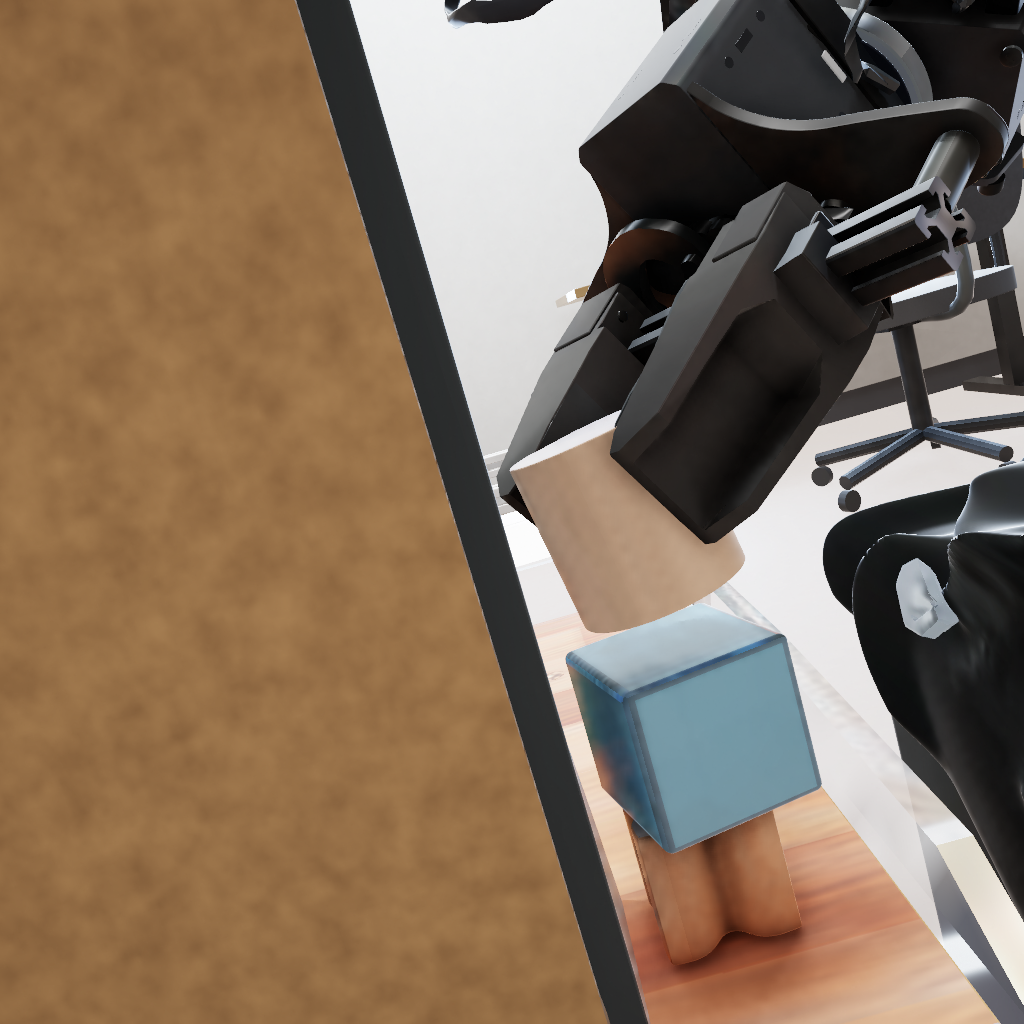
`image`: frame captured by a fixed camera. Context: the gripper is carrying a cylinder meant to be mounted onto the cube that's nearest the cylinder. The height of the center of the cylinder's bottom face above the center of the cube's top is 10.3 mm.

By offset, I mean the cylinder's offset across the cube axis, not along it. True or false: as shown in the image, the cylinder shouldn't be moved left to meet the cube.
False
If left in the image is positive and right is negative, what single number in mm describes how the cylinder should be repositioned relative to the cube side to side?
+1.7 mm
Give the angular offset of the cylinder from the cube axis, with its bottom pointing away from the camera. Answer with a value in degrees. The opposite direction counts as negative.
-2
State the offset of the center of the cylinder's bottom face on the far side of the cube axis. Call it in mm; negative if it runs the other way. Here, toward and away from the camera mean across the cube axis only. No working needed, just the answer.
-3.8
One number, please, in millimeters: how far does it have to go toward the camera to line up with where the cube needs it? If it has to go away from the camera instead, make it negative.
-3.8 mm
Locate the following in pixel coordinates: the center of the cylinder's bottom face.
(664, 591)
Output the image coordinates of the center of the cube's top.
(667, 643)
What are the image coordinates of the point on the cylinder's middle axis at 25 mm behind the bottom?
(601, 457)
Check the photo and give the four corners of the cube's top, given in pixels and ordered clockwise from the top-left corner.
(560, 652), (703, 599), (789, 631), (623, 697)
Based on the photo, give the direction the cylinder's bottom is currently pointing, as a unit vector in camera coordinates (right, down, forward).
[0.43, 0.89, 0.12]
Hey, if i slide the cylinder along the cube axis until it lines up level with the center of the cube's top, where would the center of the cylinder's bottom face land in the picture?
(679, 647)
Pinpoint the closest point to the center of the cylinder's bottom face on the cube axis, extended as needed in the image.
(652, 587)
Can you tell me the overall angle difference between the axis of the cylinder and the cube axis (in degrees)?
10°
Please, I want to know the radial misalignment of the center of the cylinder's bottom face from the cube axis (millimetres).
4.1 mm
